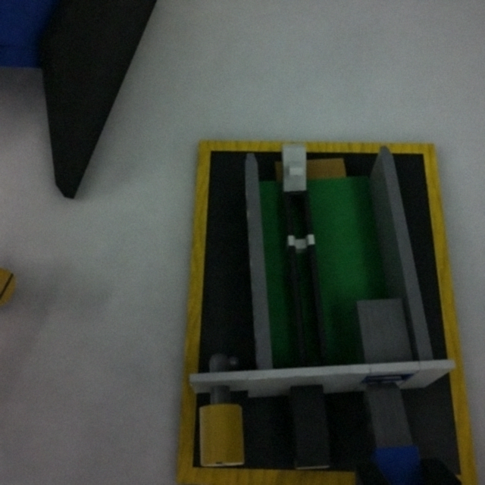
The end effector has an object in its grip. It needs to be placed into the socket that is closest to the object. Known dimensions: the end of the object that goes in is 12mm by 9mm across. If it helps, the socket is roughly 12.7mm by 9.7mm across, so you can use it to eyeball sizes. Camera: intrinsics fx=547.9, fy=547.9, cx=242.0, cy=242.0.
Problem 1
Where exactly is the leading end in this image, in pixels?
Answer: (379, 386)

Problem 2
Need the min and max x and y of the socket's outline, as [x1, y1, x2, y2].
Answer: [366, 374, 409, 382]

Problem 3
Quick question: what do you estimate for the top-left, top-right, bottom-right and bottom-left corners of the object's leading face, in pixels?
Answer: (365, 382), (396, 380), (392, 388), (363, 390)

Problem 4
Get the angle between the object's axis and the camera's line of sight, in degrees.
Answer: 71

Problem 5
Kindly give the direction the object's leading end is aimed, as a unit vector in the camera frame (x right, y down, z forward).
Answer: [-0.05, -0.81, 0.58]

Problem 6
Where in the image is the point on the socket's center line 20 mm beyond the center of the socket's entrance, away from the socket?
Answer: (396, 436)

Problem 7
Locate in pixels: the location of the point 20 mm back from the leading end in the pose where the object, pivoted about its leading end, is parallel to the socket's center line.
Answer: (388, 444)

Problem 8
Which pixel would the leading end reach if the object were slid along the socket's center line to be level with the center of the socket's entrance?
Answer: (378, 379)

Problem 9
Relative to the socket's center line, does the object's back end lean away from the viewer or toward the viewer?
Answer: toward

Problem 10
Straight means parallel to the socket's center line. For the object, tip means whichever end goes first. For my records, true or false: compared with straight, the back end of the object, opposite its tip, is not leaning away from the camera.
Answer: True

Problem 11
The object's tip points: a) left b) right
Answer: a
